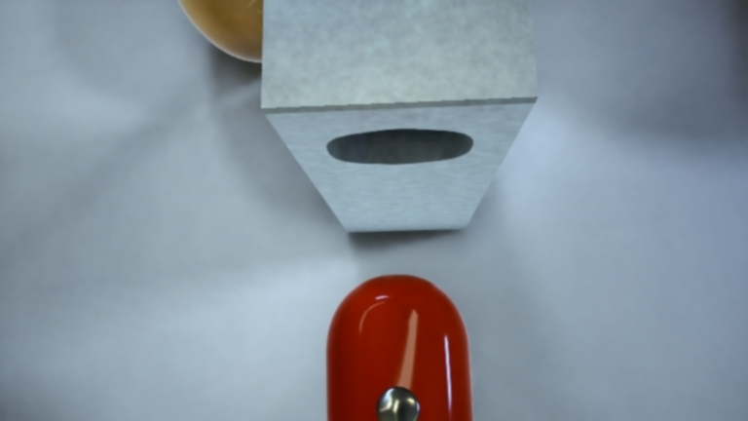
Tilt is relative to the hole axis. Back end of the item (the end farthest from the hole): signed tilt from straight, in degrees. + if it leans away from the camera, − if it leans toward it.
-9°
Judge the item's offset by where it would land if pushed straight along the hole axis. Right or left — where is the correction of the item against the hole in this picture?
Right
